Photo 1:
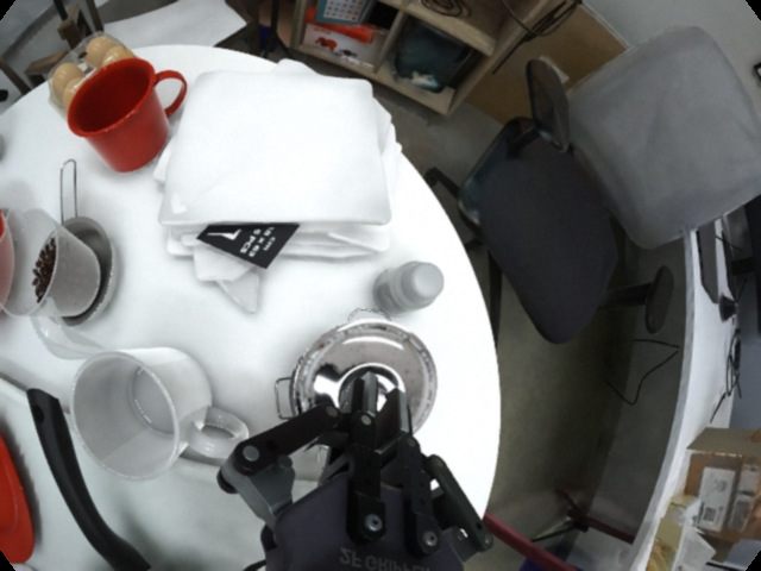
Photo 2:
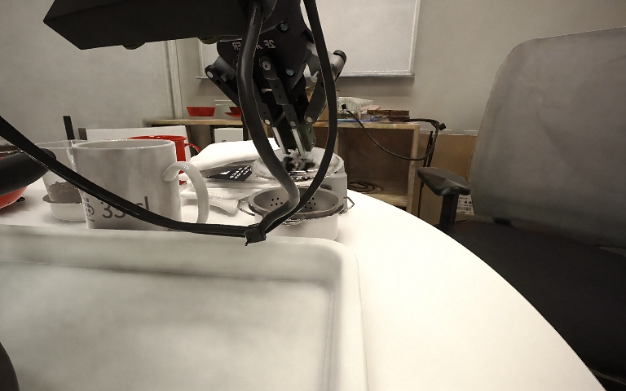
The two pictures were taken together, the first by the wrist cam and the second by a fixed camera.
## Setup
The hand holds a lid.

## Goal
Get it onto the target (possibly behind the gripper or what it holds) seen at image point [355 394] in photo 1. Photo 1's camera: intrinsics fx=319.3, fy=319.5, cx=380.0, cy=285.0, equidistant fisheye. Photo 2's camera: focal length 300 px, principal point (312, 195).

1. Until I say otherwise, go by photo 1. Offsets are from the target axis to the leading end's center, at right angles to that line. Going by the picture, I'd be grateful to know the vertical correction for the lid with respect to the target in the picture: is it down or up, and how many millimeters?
Down, 8.3 mm

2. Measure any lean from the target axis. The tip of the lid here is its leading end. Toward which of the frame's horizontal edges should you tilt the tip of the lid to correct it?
Toward the bottom edge

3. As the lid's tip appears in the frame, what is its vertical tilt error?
Tip tilted up

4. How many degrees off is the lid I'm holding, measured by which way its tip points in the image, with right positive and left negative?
4°
